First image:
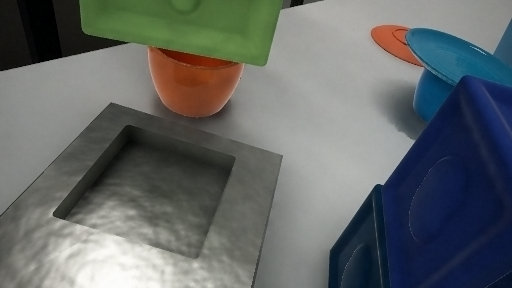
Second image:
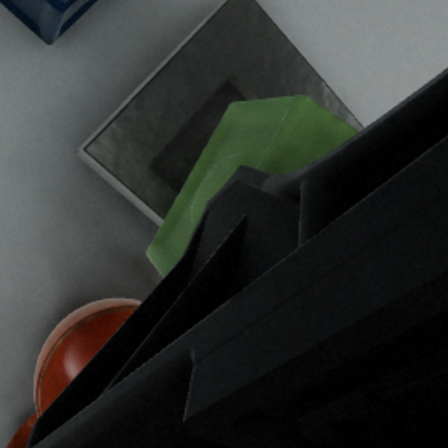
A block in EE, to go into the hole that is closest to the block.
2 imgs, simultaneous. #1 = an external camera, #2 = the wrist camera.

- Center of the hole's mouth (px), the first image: [157, 182]
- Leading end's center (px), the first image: [188, 25]
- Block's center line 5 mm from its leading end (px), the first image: [189, 11]
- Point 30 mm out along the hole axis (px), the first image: [158, 129]
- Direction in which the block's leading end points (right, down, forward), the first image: [-0.21, 0.79, 0.57]
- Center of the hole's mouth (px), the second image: [237, 161]
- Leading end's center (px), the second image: [258, 215]
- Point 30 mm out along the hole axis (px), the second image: [267, 159]
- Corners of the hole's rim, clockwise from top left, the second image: [233, 70], [315, 158], [241, 251], [146, 165]
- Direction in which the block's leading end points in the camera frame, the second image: [-0.41, -0.13, 0.90]
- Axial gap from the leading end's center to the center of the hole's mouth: 59.1 mm
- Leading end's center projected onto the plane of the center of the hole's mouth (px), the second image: [200, 208]
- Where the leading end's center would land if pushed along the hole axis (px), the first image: [179, 142]
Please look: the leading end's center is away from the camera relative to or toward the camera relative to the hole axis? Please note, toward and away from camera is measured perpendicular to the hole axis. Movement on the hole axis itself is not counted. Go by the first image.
Away
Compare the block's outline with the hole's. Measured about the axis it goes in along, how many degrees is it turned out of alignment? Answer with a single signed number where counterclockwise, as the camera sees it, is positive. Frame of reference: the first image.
+13 degrees
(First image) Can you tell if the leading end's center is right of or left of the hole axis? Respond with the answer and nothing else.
Right
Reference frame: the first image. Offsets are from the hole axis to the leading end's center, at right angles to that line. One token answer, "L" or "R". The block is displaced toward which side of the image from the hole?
R
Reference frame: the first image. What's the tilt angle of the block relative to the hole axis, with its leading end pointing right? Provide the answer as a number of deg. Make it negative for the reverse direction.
-1
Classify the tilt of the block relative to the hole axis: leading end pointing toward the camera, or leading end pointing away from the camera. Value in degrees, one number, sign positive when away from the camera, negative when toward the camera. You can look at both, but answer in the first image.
-7
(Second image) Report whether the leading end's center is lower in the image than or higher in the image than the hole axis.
Lower
